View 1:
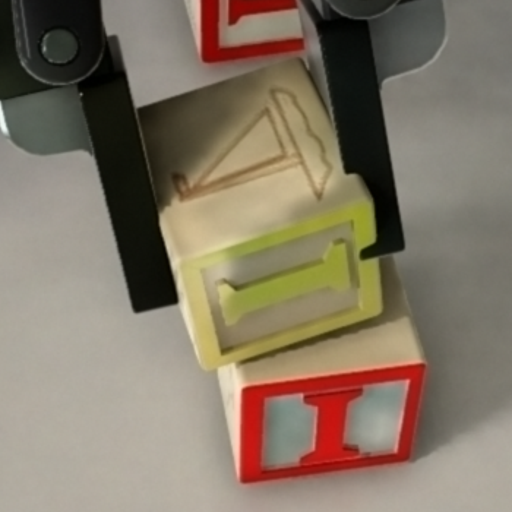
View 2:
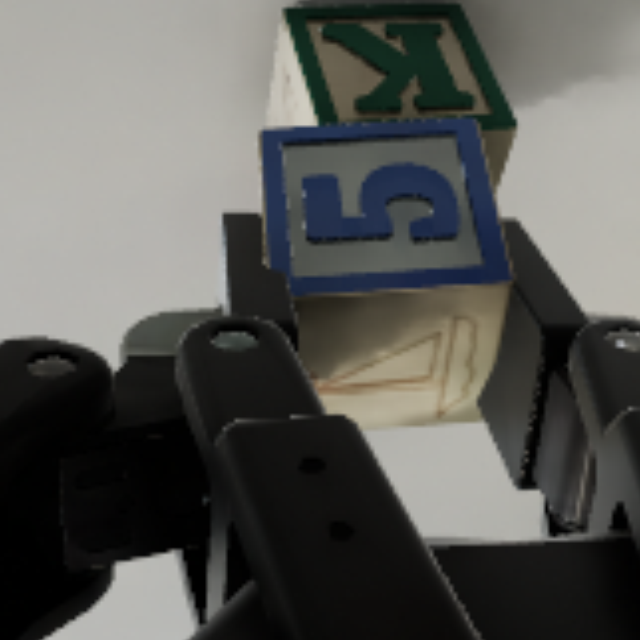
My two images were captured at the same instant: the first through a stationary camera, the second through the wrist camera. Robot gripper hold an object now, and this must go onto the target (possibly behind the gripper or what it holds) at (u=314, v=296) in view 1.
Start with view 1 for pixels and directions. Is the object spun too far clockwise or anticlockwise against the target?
anticlockwise
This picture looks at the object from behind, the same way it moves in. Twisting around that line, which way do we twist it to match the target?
Clockwise.
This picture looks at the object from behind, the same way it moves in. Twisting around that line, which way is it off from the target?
Counterclockwise.
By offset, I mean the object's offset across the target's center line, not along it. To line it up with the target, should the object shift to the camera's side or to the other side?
the camera's side
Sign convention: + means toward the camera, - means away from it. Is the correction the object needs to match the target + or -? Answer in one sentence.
The correction is +.
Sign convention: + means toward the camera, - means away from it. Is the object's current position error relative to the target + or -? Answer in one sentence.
The error is -.
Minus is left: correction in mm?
8.5 mm
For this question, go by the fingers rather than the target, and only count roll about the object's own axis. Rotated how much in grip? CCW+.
+6.3°
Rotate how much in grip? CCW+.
-6.3°
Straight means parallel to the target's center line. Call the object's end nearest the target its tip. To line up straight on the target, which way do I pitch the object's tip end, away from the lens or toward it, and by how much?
Toward the lens, 2.4°
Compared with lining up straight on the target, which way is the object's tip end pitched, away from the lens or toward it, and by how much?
Away from the lens, 2.4°
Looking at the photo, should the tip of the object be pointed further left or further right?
It should be pointed further left.
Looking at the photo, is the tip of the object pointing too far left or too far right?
It's pointing too far right.
